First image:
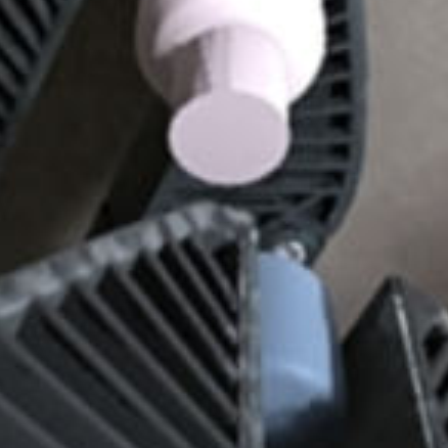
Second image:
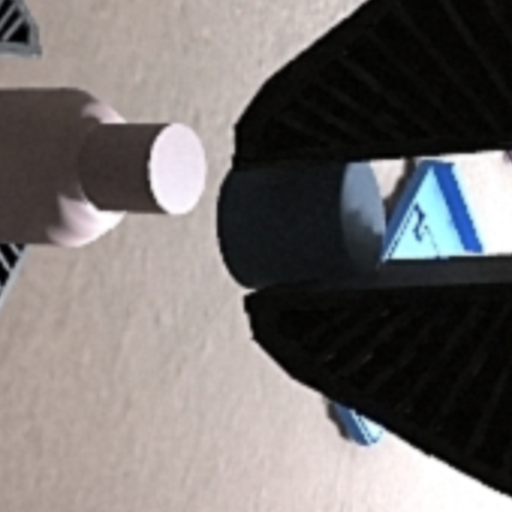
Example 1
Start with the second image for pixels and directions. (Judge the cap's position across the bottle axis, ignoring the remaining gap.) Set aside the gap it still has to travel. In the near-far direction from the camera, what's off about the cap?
It's too near the camera.
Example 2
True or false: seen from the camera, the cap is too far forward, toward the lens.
True
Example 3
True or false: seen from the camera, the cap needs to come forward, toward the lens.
False
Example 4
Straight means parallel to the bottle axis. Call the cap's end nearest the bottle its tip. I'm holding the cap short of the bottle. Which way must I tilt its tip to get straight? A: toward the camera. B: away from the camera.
B
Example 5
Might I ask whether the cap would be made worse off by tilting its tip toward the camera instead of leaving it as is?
Yes
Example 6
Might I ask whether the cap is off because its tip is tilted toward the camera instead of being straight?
Yes
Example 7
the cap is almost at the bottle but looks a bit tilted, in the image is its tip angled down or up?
its tip is angled down.
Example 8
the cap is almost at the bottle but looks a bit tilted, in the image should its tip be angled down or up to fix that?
its tip should be angled up.
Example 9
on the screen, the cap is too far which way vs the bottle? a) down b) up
a
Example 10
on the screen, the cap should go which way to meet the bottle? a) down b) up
b
